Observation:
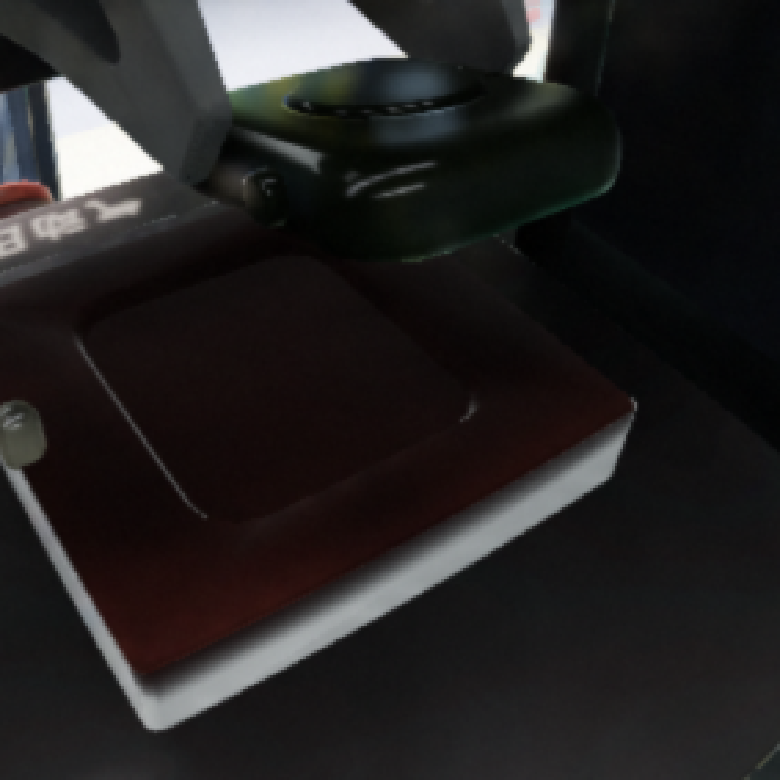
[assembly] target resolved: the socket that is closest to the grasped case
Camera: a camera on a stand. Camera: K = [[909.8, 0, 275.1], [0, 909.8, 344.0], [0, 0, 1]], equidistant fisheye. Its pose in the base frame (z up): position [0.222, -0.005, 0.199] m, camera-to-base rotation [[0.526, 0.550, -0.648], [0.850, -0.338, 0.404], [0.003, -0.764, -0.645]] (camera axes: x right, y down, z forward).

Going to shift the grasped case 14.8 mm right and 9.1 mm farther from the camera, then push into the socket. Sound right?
No. That move goes the wrong way. Swing the grasped case's top 8° right and 11° closer to the camera, pivoting on its bottom. Shift the grasped case 14.8 mm left and 9.1 mm farther from the camera. Then guide it straight in.
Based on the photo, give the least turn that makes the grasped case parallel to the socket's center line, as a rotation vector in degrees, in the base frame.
[0, 14, 0]
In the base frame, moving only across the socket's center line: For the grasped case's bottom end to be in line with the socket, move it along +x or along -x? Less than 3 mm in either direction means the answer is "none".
-x
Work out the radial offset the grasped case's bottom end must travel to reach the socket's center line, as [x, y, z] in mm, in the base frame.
[-16.0, -6.7, 0.0]
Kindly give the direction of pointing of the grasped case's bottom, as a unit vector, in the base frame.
[0.23, 0.00, -0.97]
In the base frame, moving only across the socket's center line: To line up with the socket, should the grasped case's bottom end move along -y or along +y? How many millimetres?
-y, 6.7 mm
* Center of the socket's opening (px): (269, 352)
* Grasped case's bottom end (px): (392, 179)
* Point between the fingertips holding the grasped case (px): (370, 114)
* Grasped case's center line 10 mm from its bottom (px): (385, 94)
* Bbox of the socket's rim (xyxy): [53, 224, 509, 541]
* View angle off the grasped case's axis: 71°
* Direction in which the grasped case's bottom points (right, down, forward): [0.12, 0.87, 0.48]
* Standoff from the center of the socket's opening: 34.9 mm
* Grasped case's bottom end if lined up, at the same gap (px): (269, 137)
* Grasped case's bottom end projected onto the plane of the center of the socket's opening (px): (371, 400)
